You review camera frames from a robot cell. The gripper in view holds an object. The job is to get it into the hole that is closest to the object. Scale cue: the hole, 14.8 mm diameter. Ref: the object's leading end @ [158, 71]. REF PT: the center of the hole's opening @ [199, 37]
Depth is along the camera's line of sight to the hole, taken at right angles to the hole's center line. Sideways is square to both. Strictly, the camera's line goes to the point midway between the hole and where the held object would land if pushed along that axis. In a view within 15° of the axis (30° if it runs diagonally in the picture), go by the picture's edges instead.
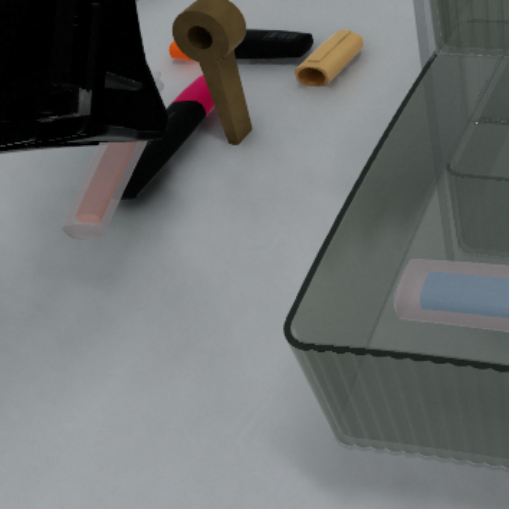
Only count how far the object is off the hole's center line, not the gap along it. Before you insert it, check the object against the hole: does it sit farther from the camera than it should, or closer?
Closer
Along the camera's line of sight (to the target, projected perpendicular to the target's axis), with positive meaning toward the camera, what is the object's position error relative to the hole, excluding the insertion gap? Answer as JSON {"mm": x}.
{"mm": 2.5}
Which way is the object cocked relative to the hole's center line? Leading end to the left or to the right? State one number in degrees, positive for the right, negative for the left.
-16
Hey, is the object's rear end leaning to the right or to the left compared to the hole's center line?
right
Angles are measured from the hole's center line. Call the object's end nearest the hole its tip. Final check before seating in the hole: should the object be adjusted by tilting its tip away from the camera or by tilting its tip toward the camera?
It should be adjusted by tilting its tip 3° away from the camera.
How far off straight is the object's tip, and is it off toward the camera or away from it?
3°, toward the camera
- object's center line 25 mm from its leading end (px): [136, 112]
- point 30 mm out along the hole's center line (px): [163, 70]
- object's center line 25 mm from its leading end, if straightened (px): [126, 103]
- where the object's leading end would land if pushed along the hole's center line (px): [200, 33]
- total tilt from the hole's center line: 17 deg
